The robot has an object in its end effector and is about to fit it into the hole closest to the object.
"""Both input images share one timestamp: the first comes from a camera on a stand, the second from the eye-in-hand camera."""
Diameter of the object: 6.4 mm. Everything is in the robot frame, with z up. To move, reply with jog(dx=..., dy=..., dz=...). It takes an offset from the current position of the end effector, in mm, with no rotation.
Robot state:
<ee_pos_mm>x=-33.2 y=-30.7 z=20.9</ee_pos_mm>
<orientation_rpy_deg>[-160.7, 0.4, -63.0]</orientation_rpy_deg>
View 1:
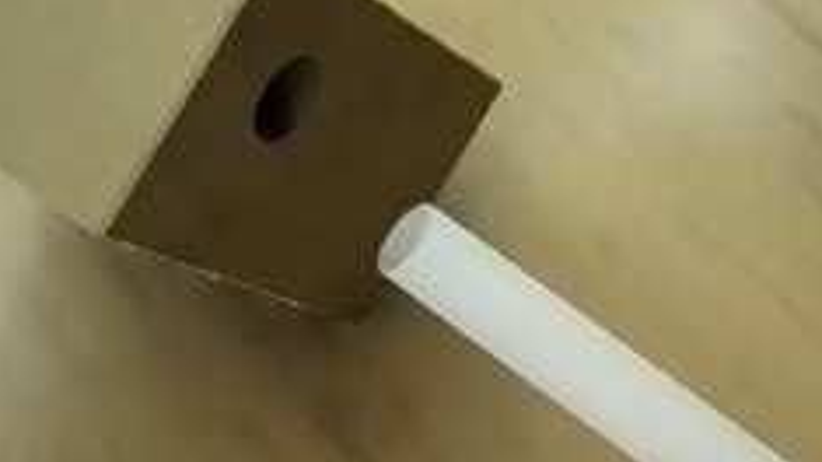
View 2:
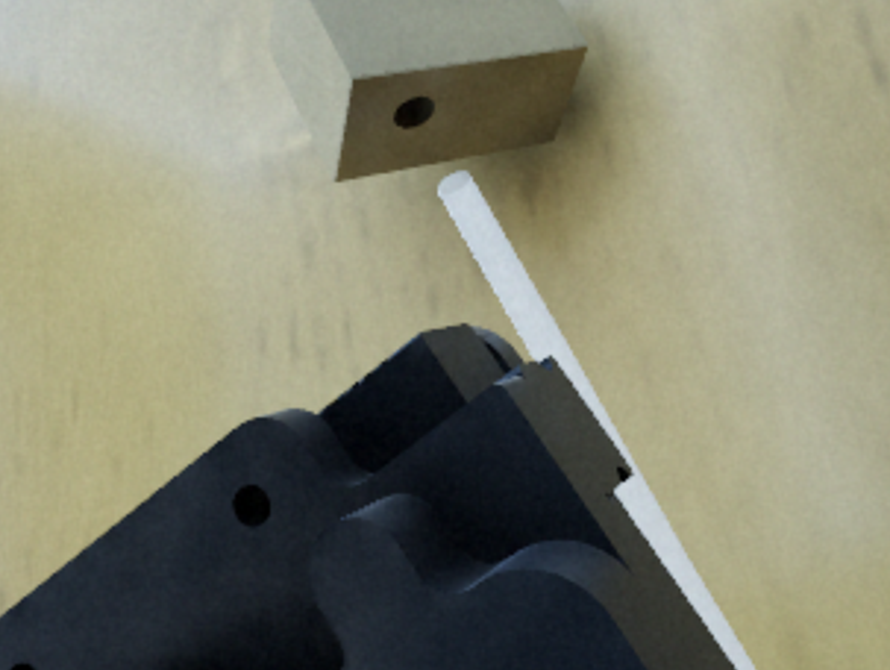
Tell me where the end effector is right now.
x=-33.2 y=-30.7 z=20.9
